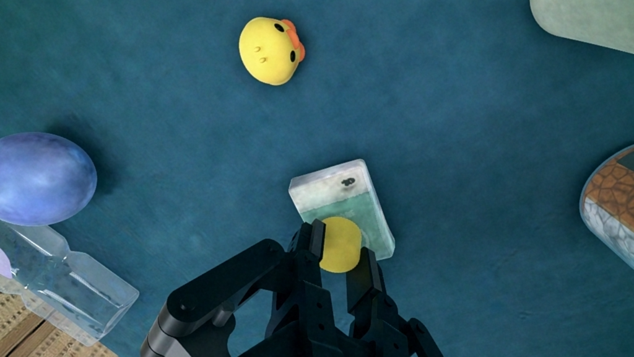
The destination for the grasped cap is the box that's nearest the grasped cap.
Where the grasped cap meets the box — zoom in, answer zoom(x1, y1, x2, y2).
zoom(220, 100, 440, 320)
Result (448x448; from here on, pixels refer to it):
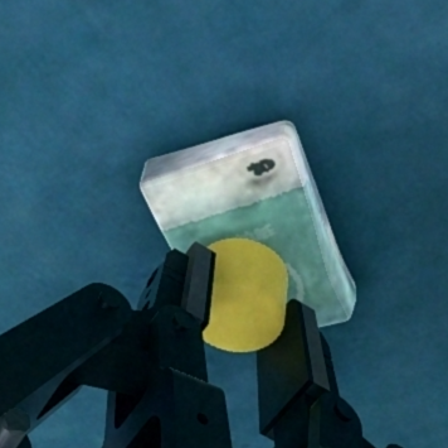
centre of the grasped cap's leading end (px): (241, 274)
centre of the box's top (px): (250, 254)
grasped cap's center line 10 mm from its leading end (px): (237, 296)
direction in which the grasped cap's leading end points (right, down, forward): [0.17, -0.53, 0.83]
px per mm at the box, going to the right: 3.1
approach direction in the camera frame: [0.13, -0.45, 0.88]
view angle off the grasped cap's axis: 43°
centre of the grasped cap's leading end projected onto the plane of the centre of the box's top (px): (242, 262)

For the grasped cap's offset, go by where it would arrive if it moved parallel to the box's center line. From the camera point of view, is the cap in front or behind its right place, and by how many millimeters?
Behind, 3.4 mm

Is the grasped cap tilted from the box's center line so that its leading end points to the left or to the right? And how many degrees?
2° right

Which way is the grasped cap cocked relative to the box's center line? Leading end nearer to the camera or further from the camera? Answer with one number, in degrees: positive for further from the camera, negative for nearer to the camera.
-5

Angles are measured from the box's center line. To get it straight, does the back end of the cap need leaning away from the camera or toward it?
Toward the camera

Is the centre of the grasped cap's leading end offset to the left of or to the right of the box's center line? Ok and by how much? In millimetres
2.3 mm left

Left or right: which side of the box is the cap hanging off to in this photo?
left
